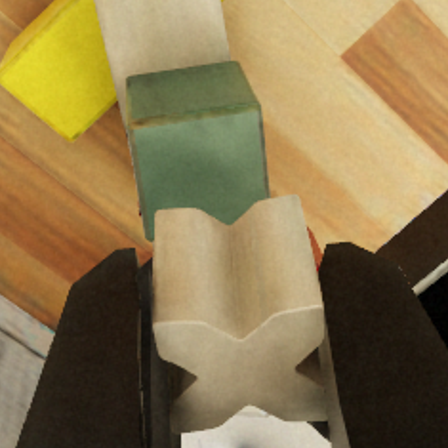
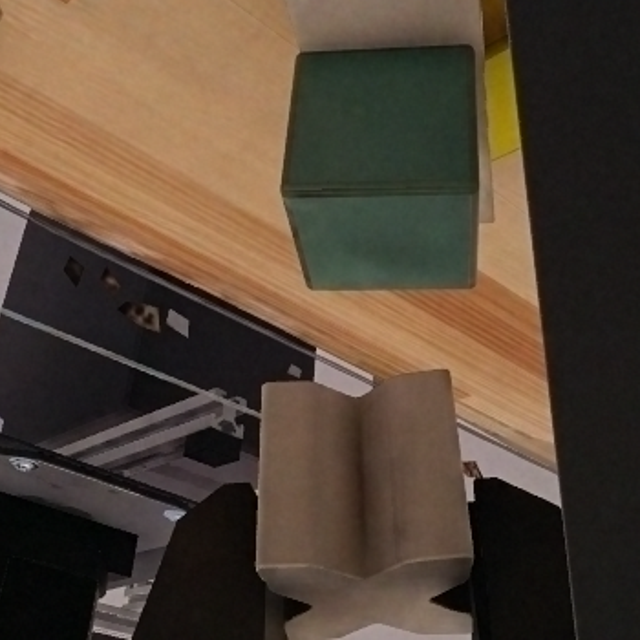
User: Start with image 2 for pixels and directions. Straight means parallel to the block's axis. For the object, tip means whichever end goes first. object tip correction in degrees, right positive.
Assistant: 5

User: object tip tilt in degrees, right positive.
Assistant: -5

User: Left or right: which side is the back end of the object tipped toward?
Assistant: Right

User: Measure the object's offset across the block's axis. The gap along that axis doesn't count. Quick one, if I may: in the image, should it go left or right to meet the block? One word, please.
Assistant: right

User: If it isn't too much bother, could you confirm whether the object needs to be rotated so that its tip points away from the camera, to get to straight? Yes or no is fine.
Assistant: No

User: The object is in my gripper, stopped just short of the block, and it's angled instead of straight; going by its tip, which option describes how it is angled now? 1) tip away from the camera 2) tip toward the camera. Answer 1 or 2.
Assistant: 1

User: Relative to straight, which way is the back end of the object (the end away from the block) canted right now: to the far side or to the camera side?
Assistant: Camera side
